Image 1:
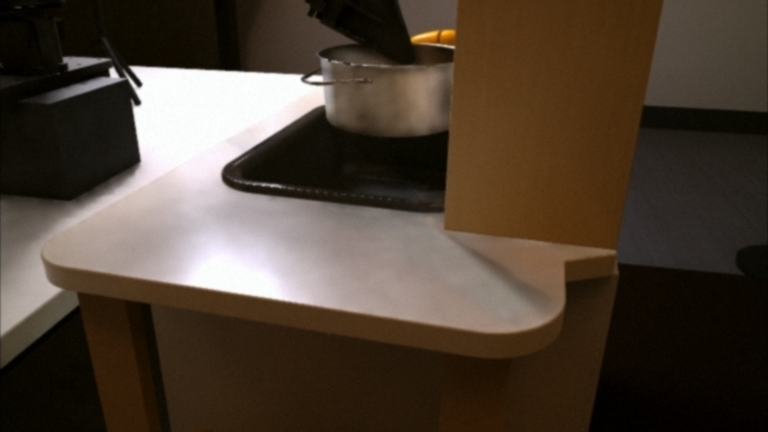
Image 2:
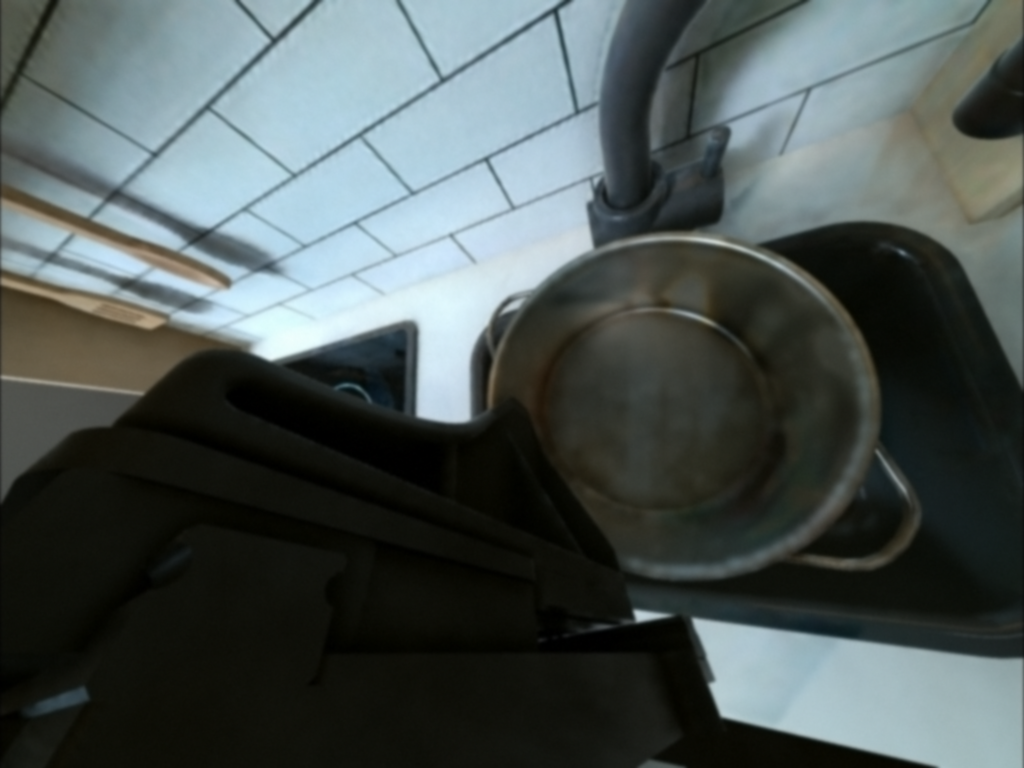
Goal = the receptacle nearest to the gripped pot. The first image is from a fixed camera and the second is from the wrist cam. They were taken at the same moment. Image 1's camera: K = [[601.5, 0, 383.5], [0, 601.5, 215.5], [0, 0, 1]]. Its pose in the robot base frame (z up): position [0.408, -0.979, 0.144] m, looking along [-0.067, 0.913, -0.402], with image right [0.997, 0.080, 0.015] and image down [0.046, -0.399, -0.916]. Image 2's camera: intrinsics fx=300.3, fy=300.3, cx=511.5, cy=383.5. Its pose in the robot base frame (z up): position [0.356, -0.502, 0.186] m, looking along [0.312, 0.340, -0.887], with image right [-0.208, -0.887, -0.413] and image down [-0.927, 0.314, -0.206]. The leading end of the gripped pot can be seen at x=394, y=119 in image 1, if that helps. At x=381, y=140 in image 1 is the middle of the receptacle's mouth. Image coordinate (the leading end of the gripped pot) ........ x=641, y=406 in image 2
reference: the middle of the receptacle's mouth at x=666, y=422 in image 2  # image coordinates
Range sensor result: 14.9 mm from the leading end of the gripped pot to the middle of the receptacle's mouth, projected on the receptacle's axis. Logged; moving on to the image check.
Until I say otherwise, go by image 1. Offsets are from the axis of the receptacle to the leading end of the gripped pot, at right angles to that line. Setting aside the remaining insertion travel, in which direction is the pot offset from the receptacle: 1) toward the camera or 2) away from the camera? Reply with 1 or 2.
2
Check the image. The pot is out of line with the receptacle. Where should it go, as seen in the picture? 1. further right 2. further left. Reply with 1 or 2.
2
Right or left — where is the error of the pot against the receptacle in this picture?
Right
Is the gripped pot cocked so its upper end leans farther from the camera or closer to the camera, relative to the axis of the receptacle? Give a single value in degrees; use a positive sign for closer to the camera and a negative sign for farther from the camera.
0
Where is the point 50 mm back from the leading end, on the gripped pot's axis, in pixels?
x=394, y=56
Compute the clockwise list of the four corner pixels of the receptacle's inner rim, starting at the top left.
x=218, y=176, x=332, y=102, x=496, y=114, x=463, y=203
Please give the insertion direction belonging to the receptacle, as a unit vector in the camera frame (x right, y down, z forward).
[-0.02, 0.92, 0.40]
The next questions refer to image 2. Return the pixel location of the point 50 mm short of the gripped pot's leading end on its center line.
x=637, y=389
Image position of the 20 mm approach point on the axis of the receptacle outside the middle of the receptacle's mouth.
x=667, y=418
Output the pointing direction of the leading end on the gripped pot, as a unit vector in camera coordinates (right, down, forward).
[0.41, 0.19, 0.89]
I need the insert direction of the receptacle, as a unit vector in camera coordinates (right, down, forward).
[0.41, 0.21, 0.89]
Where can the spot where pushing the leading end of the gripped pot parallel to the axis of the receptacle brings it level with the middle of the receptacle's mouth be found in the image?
x=642, y=410
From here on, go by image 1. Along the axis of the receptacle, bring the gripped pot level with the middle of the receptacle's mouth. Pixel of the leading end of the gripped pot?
x=394, y=137
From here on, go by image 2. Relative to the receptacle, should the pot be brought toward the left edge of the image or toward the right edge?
It should be brought toward the right edge.
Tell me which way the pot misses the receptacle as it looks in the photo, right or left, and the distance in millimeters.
Left, 11.2 millimeters
